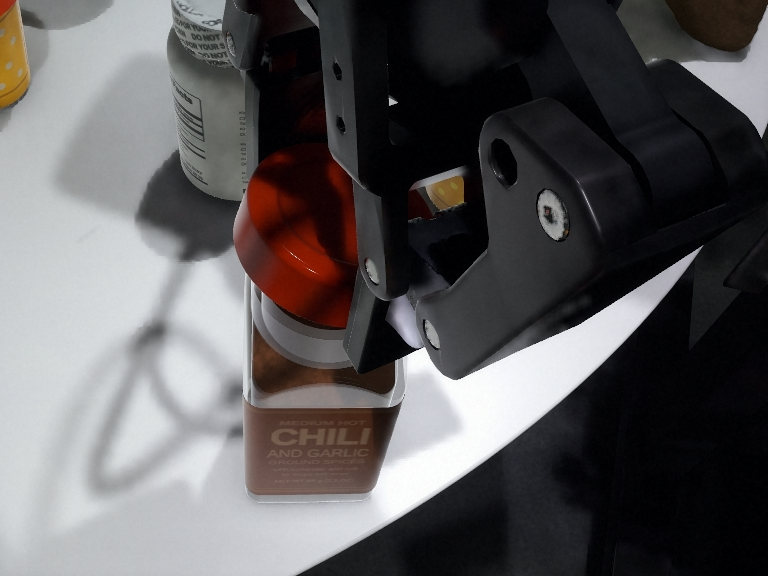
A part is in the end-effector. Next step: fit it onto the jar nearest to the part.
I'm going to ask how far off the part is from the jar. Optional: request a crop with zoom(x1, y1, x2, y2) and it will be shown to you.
zoom(140, 80, 470, 410)
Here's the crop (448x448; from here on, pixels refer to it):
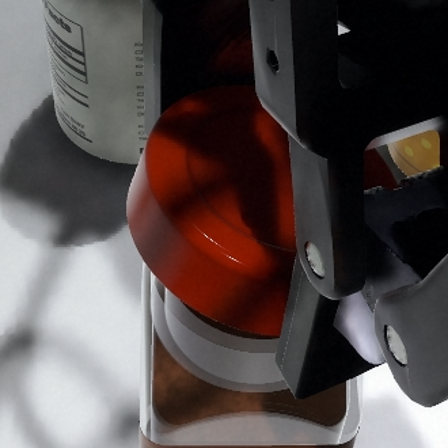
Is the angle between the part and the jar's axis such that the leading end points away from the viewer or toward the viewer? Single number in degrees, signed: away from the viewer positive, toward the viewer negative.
-8.8
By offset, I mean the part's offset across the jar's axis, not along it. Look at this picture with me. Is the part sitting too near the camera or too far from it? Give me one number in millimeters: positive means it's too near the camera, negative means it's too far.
+2 mm
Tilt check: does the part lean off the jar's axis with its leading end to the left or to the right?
left
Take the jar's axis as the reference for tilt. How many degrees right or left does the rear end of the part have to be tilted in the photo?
12.9° left.
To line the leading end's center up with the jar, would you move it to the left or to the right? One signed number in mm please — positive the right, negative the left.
+1
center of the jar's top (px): (259, 258)
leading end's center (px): (255, 231)
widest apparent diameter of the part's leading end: 264 px
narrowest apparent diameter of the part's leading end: 184 px
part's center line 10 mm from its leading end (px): (274, 191)
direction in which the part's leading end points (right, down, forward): [-0.35, 0.61, 0.71]
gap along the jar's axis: 11 mm
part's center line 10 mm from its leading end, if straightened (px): (260, 196)
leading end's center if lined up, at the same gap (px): (264, 223)
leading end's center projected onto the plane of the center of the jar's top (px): (251, 266)
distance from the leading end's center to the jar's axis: 2 mm
